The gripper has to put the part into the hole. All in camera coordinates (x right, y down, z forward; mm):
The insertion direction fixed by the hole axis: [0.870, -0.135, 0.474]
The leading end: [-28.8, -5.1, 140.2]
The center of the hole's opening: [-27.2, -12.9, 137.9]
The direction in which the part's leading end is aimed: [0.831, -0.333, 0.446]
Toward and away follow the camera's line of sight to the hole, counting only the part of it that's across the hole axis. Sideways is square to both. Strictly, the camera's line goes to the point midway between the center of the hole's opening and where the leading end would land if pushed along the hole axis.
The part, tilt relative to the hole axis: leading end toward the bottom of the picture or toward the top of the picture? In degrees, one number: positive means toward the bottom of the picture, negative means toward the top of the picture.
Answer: -11.7
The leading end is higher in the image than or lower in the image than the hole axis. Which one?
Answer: lower
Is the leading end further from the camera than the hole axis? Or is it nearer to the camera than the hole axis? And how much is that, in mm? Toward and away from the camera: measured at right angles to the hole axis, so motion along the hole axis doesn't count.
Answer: 2.6 mm further
